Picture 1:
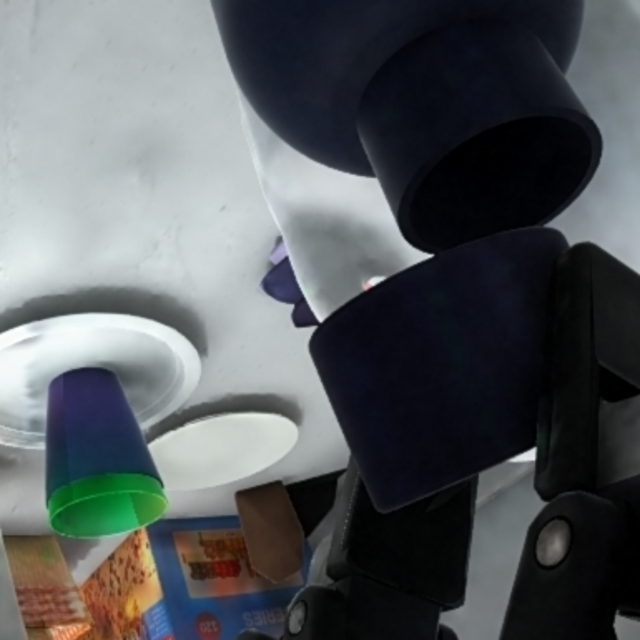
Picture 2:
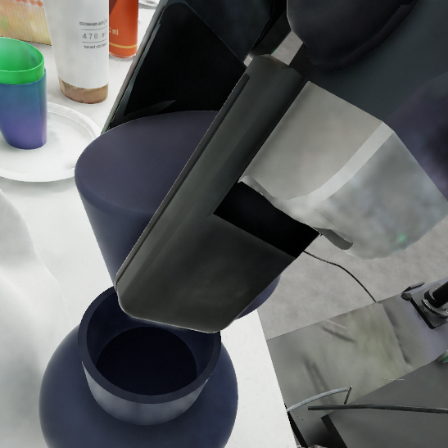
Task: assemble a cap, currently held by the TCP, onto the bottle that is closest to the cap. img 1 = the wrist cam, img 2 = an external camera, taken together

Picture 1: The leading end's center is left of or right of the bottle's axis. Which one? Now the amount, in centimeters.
left, 1.67 cm
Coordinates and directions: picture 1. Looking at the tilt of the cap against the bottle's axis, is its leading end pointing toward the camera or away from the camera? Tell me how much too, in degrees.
toward, 15°
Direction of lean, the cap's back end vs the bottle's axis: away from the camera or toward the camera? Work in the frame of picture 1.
away
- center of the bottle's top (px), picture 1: (503, 187)
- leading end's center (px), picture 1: (436, 292)
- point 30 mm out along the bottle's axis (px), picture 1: (585, 341)
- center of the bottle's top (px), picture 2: (153, 333)
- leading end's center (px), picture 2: (196, 262)
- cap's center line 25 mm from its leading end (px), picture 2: (189, 165)
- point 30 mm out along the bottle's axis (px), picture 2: (164, 256)
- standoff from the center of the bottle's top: 1.33 cm
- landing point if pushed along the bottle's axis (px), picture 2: (188, 292)
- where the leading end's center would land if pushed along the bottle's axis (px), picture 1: (406, 224)
